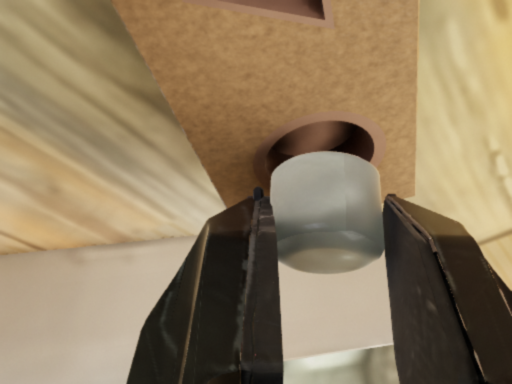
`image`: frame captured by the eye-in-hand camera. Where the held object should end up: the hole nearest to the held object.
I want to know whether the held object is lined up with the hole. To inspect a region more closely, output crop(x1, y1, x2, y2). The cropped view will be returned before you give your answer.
crop(180, 50, 450, 320)
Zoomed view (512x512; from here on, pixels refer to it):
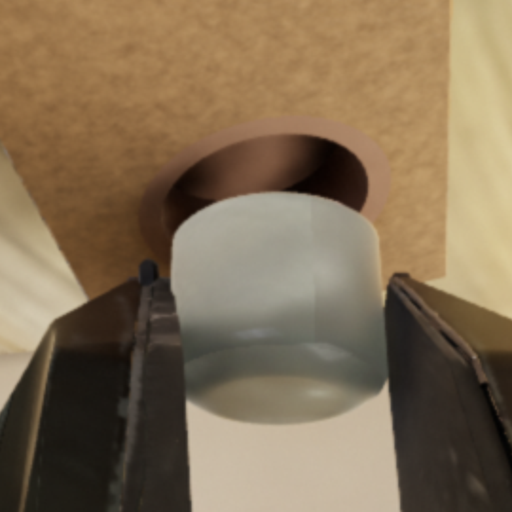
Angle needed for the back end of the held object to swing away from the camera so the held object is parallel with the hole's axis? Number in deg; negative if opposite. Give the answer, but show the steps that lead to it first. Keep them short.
Leading end at (274, 243)
10 mm back along its center line: (275, 328)
If it were straight, that would be at (293, 321)
The difference has a component of 4.9 px away from the camera
At about 5.01 px/mm, that's 4.9 / 5.01 = 1.0 mm
Its back end leans asin(1.0 / 10) = 6° that way, so its leading end points toward the camera
Answer: -6
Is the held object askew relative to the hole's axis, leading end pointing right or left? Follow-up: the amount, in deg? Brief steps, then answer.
Leading end at (274, 243)
10 mm back along its center line: (275, 328)
If it were straight, that would be at (293, 321)
The difference has a component of 18.9 px left
At about 9.88 px/mm, that's 18.9 / 9.88 = 1.9 mm
Its back end leans asin(1.9 / 10) = 11° that way, so its leading end points right
Answer: Right, 11°
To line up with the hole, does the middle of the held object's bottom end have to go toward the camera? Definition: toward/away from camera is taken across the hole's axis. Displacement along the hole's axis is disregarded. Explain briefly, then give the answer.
Leading end at (274, 243), hole at (264, 206)
Gap along the axis ≈ 6.5 mm
Pushed straight in, it lands at (262, 197)
Its miss has a component of 9.7 px toward the camera
Scale that way ≈ 5.48 px/mm
Offset = 9.7 / 5.48 = 1.8 mm
Answer: No
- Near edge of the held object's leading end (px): (259, 189)
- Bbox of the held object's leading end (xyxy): [173, 189, 378, 288]
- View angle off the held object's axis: 61°
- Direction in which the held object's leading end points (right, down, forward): [0.05, -0.89, 0.46]
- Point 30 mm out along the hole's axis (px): (323, 450)
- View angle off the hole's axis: 52°
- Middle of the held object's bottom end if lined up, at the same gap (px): (275, 252)
